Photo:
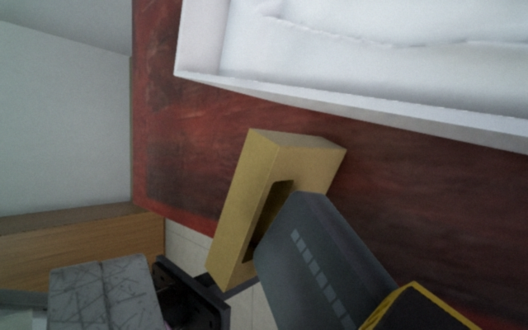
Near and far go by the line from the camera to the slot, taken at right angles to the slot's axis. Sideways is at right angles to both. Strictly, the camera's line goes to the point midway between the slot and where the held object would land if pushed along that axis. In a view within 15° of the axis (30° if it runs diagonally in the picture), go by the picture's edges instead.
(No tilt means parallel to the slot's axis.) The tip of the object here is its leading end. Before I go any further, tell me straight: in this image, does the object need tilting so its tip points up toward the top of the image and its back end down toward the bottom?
No

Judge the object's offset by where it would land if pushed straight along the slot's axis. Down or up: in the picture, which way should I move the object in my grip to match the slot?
down

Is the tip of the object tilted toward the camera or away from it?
away
